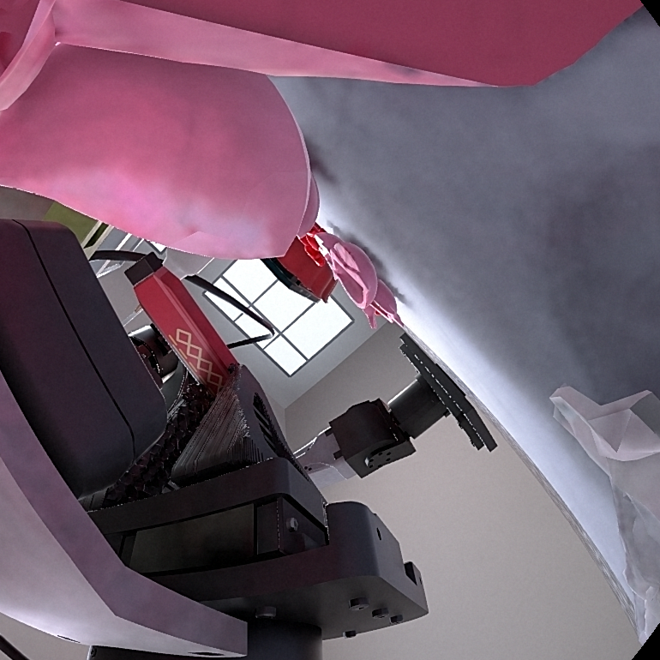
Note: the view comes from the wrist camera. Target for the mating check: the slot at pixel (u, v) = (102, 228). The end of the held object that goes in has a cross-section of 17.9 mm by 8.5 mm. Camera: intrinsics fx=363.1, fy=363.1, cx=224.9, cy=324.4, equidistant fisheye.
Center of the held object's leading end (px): (137, 261)
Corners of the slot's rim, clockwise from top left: (113, 208), (123, 207), (93, 245), (82, 249)
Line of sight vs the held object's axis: 89°
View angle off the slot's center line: 75°
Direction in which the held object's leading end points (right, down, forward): [-0.55, -0.79, -0.27]
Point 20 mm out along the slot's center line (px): (142, 265)
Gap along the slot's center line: 0.0160 m
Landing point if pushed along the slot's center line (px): (108, 233)
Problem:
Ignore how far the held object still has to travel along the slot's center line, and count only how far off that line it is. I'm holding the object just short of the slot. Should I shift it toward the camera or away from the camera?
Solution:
I should shift it toward the camera.
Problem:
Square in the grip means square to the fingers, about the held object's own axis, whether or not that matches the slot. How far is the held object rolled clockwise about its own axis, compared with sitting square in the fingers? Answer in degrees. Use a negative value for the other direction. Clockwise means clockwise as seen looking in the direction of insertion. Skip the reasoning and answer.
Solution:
-15
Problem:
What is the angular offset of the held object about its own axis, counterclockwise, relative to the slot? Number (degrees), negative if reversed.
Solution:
20
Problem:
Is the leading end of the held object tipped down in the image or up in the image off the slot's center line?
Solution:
Up
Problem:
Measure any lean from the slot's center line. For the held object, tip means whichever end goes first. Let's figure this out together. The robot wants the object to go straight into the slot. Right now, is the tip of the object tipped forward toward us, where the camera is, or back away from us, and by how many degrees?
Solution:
Forward toward us, 7 degrees.
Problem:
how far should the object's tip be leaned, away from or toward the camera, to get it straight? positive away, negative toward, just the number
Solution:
+7°
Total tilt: 14°
